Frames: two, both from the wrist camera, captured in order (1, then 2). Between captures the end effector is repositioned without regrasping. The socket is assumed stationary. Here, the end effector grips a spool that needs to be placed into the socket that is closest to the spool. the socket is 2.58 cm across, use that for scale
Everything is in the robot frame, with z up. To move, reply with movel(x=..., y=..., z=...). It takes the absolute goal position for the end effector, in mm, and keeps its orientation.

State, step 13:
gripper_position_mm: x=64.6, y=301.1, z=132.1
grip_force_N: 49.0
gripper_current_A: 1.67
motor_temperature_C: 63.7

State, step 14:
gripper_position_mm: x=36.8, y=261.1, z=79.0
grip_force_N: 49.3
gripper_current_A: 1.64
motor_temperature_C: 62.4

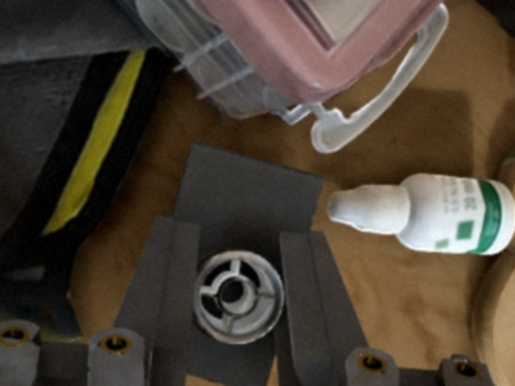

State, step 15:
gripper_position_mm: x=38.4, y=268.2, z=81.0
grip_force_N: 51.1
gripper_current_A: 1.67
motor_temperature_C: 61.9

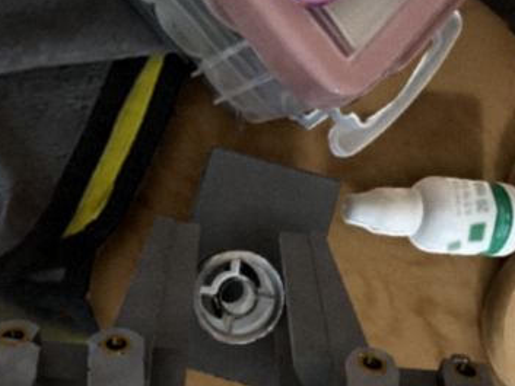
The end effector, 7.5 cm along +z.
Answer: movel(x=38.4, y=268.2, z=156.0)
